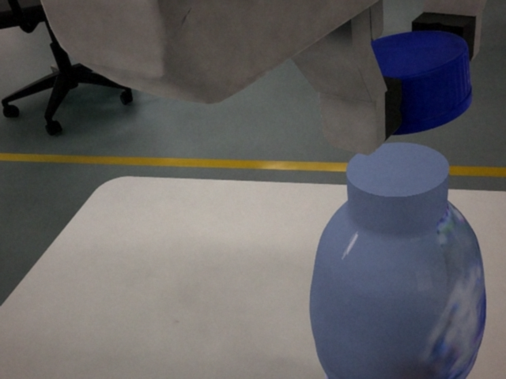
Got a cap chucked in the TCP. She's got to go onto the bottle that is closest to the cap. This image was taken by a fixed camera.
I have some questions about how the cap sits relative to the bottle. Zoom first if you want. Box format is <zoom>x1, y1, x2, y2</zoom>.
<zoom>260, 20, 500, 260</zoom>
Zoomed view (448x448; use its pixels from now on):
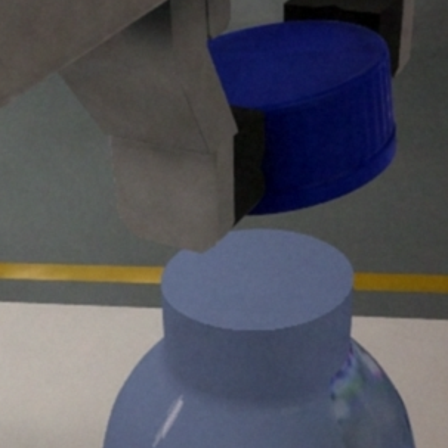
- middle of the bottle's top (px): [255, 275]
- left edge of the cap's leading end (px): [155, 176]
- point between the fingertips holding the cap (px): [275, 154]
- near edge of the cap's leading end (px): [271, 216]
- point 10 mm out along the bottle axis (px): [255, 230]
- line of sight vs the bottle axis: 56 degrees
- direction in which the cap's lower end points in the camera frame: [0.25, 0.82, 0.51]
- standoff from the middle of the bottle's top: 23.6 mm
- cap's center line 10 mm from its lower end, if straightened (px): [272, 107]
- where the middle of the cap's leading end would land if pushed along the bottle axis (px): [270, 272]
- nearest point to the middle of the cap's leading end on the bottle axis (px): [255, 163]

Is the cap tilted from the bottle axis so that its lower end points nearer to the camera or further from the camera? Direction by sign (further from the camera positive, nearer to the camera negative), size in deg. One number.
-3

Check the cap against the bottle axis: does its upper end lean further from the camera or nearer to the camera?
further

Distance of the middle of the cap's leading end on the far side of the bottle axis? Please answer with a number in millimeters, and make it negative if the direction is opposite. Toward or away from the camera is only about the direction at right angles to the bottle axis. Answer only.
1.2

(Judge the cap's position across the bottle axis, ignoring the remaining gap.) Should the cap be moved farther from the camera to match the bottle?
No
